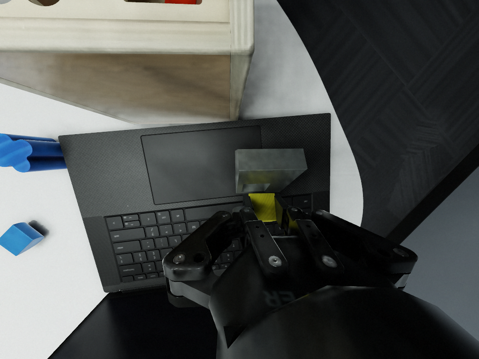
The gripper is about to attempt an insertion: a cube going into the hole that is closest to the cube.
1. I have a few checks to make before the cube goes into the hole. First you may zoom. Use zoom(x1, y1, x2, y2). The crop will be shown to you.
zoom(200, 140, 300, 240)
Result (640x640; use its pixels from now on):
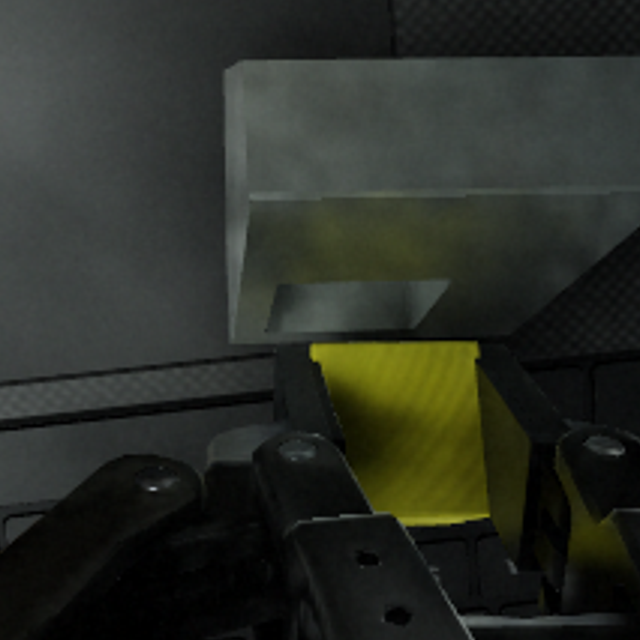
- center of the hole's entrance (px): (351, 308)
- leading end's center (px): (380, 359)
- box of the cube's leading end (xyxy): [294, 340, 480, 376]
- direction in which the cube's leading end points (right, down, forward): [-0.02, -0.95, 0.31]
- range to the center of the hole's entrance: 17.5 cm
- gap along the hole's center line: 9 mm
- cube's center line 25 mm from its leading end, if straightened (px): (393, 497)
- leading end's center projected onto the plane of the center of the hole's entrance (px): (375, 314)
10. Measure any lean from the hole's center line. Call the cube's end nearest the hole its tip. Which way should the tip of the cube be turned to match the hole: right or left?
Left
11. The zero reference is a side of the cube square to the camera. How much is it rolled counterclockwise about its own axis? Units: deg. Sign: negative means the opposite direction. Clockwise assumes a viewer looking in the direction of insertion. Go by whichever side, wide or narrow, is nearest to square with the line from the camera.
-11
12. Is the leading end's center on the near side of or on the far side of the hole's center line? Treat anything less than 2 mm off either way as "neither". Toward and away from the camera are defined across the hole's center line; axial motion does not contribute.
far side
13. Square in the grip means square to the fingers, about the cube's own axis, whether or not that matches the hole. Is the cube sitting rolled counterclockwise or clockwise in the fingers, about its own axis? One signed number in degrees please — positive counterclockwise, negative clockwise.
0
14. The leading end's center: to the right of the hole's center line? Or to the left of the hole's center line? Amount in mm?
right, 4 mm
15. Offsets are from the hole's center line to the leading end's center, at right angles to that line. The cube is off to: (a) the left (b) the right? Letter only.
b
